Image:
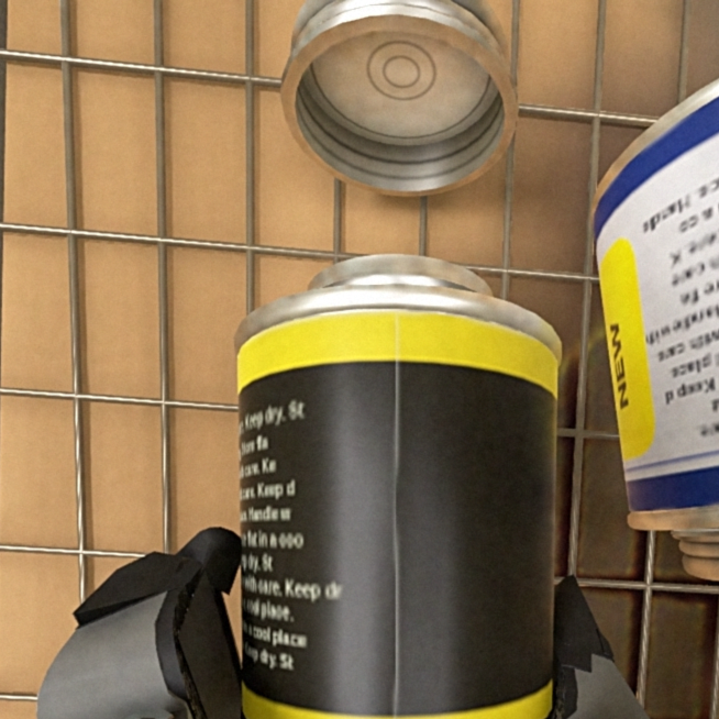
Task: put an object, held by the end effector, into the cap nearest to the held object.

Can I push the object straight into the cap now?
Yes. It's lined up and straight, so push it straight in.
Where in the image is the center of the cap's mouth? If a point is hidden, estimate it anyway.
(401, 125)
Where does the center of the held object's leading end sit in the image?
(400, 303)
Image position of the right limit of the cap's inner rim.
(503, 132)
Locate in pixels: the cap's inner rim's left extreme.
(296, 119)
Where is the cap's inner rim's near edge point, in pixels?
(401, 28)
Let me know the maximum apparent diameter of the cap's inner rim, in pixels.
211 px
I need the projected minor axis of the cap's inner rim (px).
160 px
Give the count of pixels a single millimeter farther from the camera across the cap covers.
3.6
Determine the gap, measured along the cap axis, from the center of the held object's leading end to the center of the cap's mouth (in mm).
36.3 mm
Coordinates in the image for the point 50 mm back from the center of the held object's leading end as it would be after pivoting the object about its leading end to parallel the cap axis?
(399, 534)
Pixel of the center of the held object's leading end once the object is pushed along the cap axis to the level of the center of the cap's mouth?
(402, 125)
